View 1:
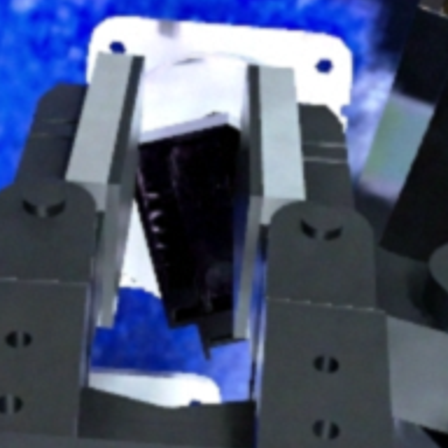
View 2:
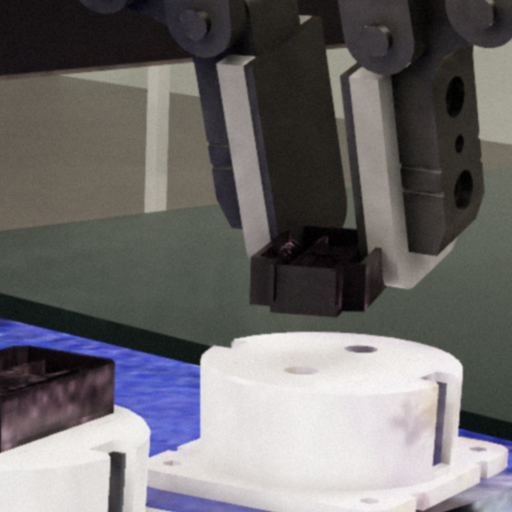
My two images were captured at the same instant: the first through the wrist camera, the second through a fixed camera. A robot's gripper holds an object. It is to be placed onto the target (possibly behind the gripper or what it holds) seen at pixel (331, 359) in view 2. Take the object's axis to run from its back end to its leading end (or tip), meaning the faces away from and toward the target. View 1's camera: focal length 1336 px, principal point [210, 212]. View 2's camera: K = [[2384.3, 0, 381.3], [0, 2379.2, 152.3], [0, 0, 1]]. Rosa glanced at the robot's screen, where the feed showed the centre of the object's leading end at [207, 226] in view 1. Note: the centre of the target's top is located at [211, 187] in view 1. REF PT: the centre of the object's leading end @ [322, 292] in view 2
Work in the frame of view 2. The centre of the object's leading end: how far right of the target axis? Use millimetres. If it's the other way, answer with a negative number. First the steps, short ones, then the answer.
Leading end at [322, 292], target at [331, 359]
Gap along the axis ≈ 11.3 mm
Pushed straight on, it lands at [319, 362]
Its miss has a component of 11.9 px left
Scale that way ≈ 6.35 px/mm
Offset = 11.9 / 6.35 = 1.9 mm
Answer: -1.9
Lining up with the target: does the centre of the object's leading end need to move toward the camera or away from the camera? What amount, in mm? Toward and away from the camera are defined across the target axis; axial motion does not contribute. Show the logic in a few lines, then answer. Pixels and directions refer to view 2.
View 2: leading end at [322, 292], target at [331, 359]
View 1: leading end at [207, 226], target at [211, 187]
Let g be the gap along the axis, d the offset away from view 2's camera, and s the offset to the right in view 2
s ≈ -1.9 mm
In view 2 it looks 10.4 mm out along the axis: 0.97 g + 0.22 d = 10.4
In view 1 it looks 6.0 mm out along the axis: 0.26 g - 0.88 d - 0.41 s = 6.0
Solving: g = 11.3 mm, d = -2.6 mm
Answer: Away, 2.6 mm
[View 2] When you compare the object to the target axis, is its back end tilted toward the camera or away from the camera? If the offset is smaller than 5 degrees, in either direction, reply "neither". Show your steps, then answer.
If it were straight, the object would be seen about 79° from end-on
It's seen about 78° from end-on
Its back end leans 79 - 78 = 1° toward the camera, so its leading end points away from the camera
Answer: neither
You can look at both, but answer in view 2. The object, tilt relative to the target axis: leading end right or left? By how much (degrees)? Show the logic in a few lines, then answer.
Leading end at [322, 292]
10 mm back along its center line: [324, 229]
If it were straight, that would be at [324, 229]
The difference has a component of 0.1 px left
At about 6.42 px/mm, that's 0.1 / 6.42 = 0.0 mm
Its back end leans asin(0.0 / 10) = 0° that way
Answer: 0 degrees
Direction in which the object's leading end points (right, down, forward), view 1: [0.00, -0.29, 0.96]
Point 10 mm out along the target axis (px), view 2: [334, 297]
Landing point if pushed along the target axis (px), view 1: [207, 206]
